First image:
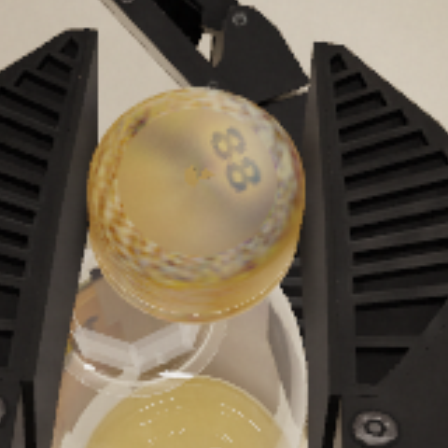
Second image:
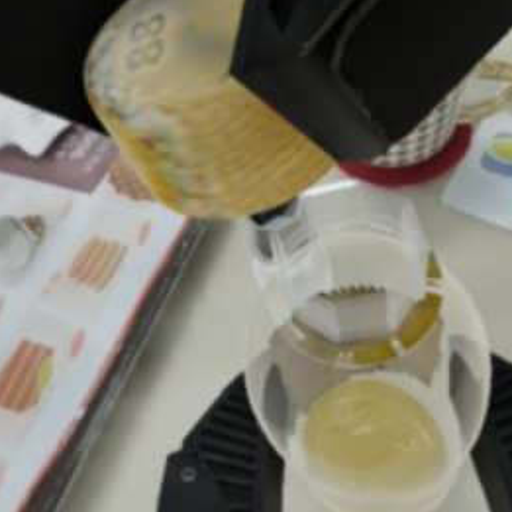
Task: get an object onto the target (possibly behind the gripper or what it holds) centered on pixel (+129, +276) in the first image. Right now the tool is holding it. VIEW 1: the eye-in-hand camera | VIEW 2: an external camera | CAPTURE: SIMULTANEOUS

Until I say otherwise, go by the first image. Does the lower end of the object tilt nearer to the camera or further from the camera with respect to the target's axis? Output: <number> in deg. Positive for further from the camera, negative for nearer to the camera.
1
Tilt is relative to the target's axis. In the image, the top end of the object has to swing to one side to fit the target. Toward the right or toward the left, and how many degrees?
Toward the left, 5°
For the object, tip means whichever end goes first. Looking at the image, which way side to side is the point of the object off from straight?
Left
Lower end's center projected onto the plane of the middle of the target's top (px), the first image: (203, 278)
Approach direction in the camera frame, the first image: [0.01, 0.44, 0.90]
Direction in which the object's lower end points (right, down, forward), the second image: [0.35, 0.54, 0.77]
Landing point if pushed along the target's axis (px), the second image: (274, 225)
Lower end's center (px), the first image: (194, 224)
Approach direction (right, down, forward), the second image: [0.27, 0.52, 0.81]
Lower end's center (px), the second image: (244, 127)
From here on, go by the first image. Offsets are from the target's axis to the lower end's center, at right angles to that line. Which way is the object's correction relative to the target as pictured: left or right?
Left
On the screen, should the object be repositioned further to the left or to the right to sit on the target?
It should be repositioned further to the left.
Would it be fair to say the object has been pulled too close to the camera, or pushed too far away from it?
pulled
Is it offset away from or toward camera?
Toward
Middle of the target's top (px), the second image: (343, 238)
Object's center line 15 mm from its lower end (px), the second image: (203, 31)
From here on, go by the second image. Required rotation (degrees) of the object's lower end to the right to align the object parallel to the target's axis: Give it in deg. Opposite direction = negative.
-4
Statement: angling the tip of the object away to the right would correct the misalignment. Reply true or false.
false
